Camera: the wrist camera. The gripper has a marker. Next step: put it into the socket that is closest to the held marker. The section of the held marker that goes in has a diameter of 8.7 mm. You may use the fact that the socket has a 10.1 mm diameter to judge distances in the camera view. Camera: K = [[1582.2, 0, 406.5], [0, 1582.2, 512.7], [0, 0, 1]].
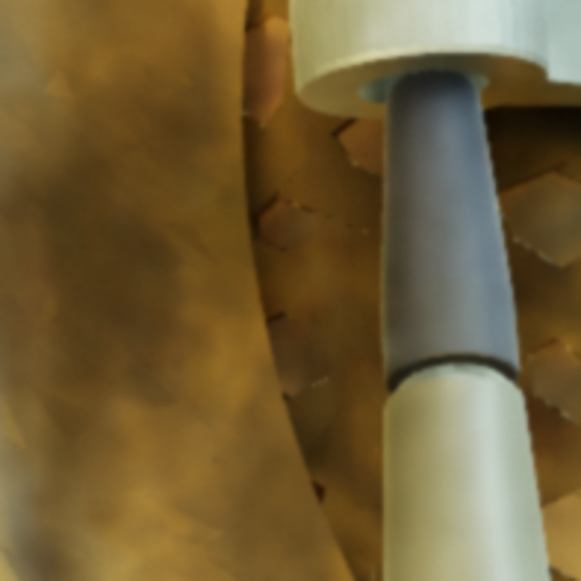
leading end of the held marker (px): x=431, y=94
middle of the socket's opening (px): x=423, y=88
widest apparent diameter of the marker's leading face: 95 px
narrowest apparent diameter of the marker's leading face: 56 px
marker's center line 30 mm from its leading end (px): x=459, y=462
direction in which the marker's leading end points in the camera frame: [-0.06, -0.94, 0.34]
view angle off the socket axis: 76 degrees
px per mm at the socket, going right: 13.0
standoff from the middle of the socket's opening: 1.1 mm
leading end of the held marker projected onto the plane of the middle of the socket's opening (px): x=430, y=79
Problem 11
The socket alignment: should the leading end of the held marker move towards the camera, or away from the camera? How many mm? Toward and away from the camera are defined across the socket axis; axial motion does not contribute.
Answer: away, 2.4 mm
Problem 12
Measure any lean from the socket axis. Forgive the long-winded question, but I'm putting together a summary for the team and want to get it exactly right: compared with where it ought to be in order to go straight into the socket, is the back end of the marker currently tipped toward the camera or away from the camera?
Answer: Toward
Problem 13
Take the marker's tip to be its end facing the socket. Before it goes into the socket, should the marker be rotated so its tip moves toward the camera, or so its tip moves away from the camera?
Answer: It should be rotated so its tip moves toward the camera.
